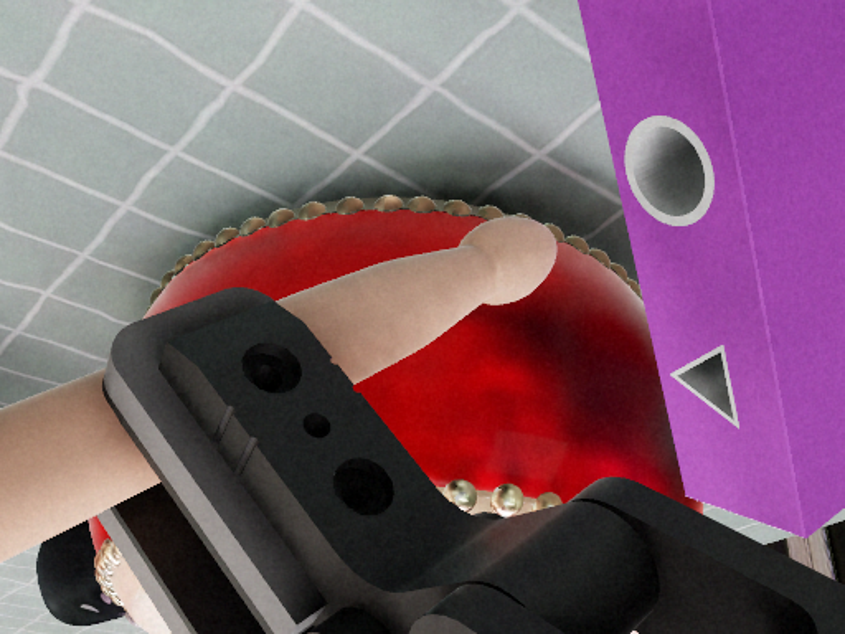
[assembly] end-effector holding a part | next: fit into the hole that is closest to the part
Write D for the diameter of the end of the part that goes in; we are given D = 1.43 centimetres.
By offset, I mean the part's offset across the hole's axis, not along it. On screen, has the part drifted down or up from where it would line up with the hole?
Down
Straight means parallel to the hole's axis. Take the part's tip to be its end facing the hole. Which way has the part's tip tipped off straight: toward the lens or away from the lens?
Away from the lens, by 13.8°.
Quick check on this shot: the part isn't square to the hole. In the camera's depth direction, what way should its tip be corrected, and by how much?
Toward the camera, 13.8°
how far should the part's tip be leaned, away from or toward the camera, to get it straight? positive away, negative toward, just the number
-13.8°
